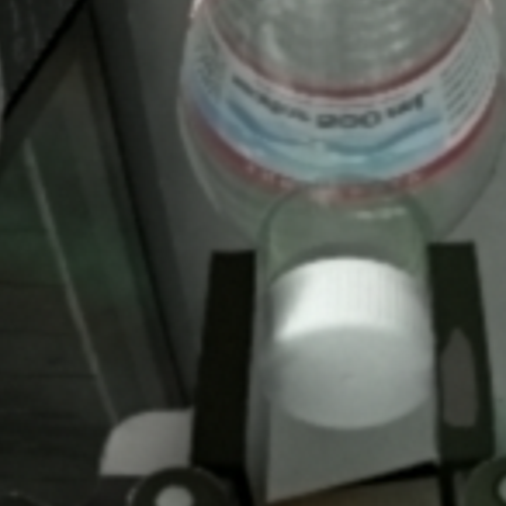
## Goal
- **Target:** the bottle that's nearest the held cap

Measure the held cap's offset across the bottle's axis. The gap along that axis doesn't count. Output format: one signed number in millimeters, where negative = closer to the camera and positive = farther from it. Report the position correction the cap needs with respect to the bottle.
-3.4
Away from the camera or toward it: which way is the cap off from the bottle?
away
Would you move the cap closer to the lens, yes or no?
Yes
